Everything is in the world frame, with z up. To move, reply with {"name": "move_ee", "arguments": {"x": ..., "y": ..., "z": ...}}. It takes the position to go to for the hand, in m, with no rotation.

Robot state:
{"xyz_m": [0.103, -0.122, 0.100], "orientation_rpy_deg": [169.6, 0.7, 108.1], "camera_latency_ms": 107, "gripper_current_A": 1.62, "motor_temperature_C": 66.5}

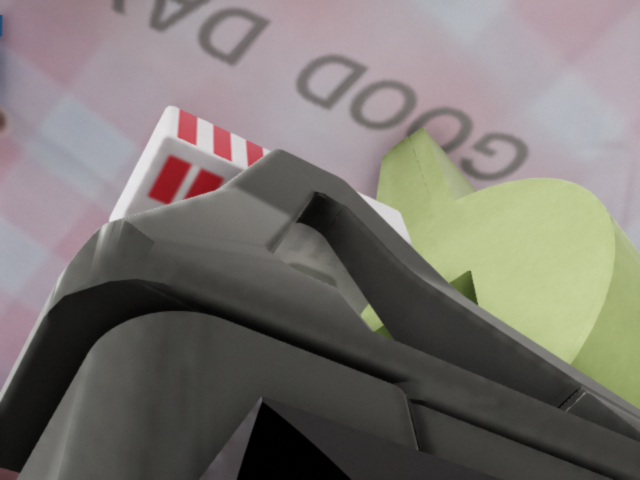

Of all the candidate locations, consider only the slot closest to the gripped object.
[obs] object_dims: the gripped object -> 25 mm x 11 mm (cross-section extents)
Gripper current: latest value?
1.62 A
